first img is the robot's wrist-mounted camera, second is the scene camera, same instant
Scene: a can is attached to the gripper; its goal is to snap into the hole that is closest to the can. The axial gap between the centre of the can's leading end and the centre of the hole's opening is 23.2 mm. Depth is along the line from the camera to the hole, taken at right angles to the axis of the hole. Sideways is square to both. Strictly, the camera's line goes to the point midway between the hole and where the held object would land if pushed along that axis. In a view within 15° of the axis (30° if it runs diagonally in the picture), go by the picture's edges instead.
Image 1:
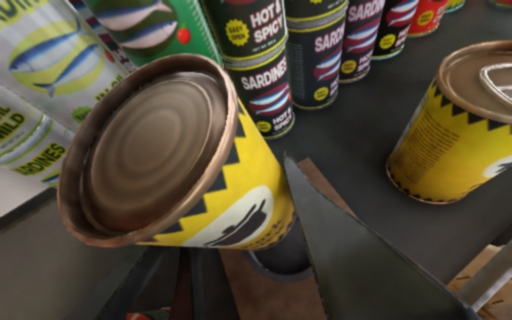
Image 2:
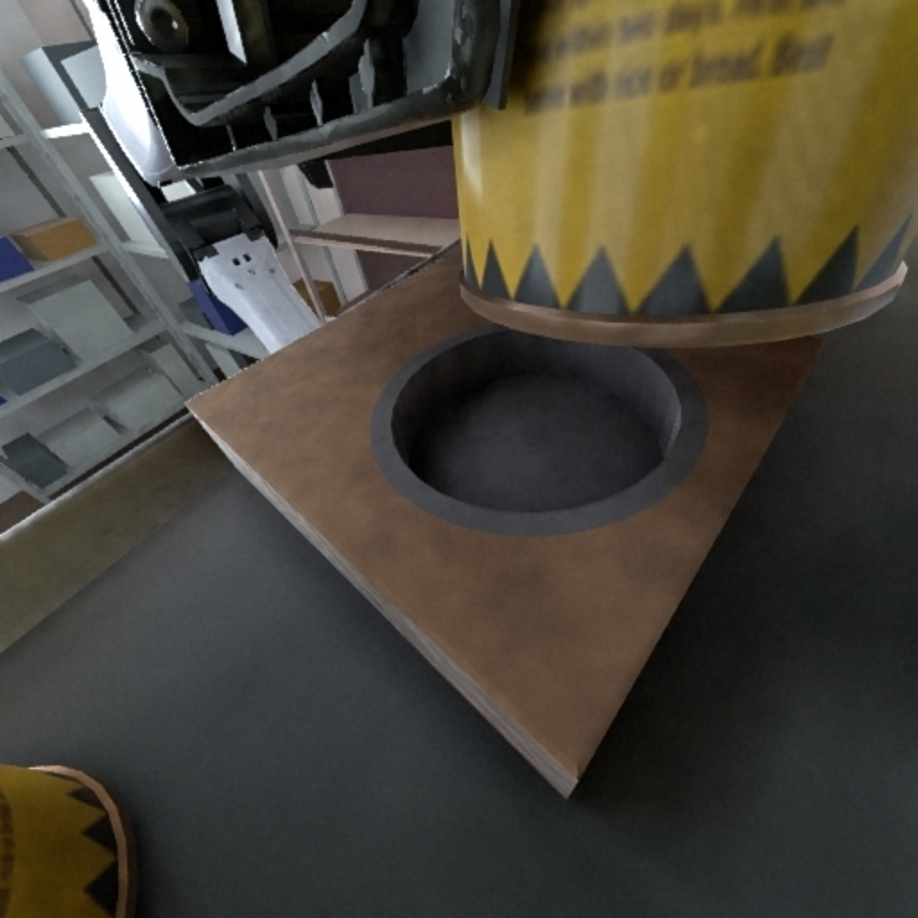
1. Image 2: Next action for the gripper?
Swing the can's top 9° towards the camera, pivoting on its lower end. Shift the can 0.0175 m left. Then push it straight in.
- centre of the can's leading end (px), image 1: (254, 203)
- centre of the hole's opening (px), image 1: (283, 228)
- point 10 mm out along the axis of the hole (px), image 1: (281, 224)
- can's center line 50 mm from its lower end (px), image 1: (213, 178)
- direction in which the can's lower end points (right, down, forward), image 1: [0.33, 0.40, 0.85]
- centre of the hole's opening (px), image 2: (526, 398)
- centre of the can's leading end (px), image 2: (643, 276)
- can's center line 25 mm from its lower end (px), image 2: (684, 31)
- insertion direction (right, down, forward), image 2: [0.15, 0.68, 0.72]
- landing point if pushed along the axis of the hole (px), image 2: (620, 400)
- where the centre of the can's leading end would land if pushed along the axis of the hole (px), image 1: (262, 215)
